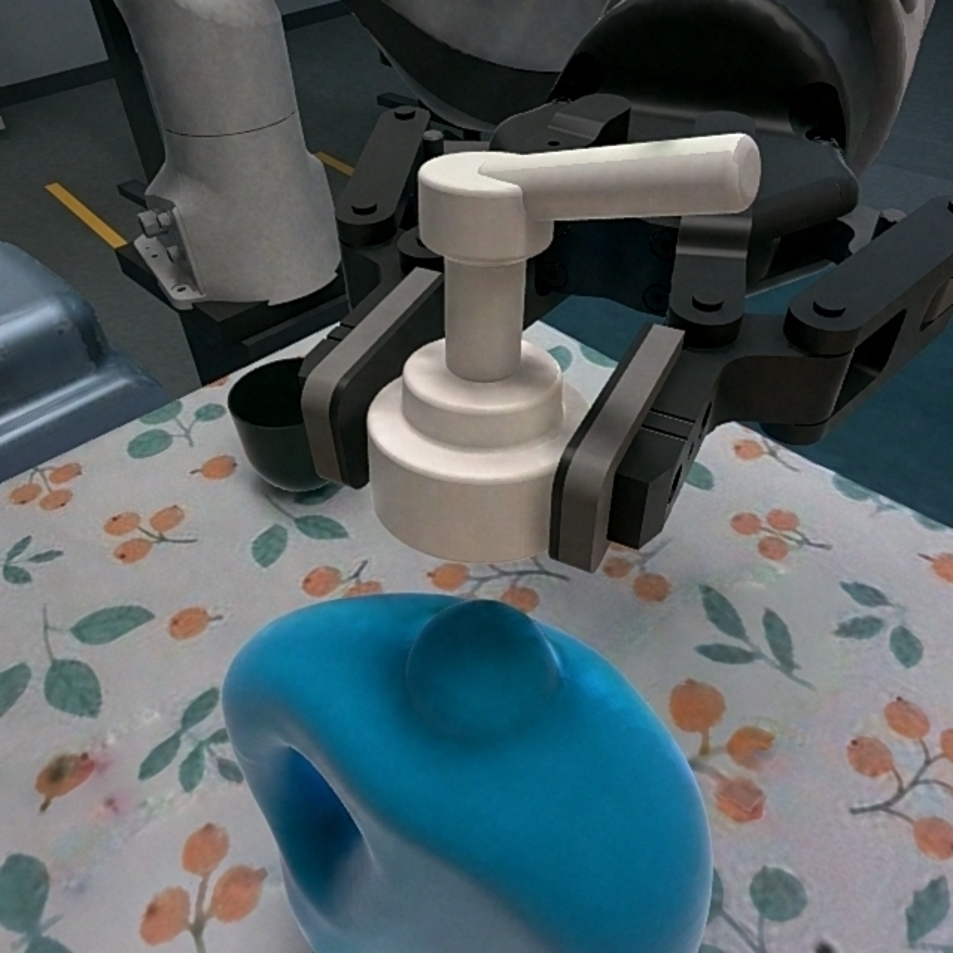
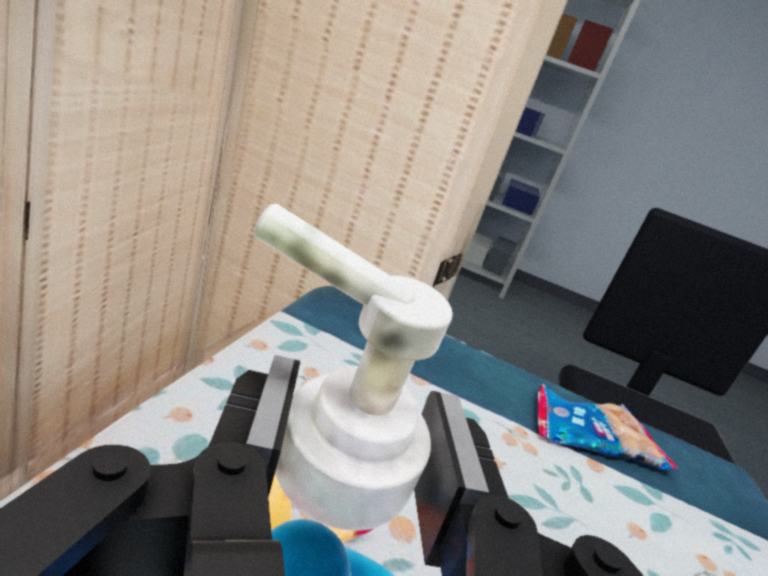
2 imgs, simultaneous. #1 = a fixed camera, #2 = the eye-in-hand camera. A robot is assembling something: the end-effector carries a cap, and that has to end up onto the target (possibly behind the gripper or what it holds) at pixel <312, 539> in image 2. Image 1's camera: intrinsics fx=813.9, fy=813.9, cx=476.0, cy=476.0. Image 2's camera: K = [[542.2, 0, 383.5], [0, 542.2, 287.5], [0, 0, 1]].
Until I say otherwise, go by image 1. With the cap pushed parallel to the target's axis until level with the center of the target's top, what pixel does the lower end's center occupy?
(486, 613)
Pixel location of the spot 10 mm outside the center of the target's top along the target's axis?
(475, 594)
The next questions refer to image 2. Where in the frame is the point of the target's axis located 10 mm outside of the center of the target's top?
(322, 514)
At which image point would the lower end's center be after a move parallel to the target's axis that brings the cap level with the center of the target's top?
(311, 551)
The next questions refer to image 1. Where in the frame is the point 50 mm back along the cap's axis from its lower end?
(486, 193)
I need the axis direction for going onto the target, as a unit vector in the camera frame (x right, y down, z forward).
[0.05, 0.74, 0.67]
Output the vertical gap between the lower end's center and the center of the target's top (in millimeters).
31.4 mm
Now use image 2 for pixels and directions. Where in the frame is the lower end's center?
(343, 467)
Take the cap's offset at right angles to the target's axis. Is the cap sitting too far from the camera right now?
No
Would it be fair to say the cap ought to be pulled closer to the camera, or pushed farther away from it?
pushed
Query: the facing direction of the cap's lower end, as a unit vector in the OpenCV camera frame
[-0.31, 0.82, 0.49]
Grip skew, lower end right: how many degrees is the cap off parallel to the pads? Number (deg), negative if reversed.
-2
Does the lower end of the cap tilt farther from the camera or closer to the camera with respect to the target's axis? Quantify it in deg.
farther, 7 degrees
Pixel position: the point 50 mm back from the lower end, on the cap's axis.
(408, 310)
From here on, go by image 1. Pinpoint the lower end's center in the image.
(479, 494)
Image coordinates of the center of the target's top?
(477, 628)
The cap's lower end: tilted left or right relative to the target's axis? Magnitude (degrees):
left, 4 degrees
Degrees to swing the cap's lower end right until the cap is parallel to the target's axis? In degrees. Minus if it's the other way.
+4
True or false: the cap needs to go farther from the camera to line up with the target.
False
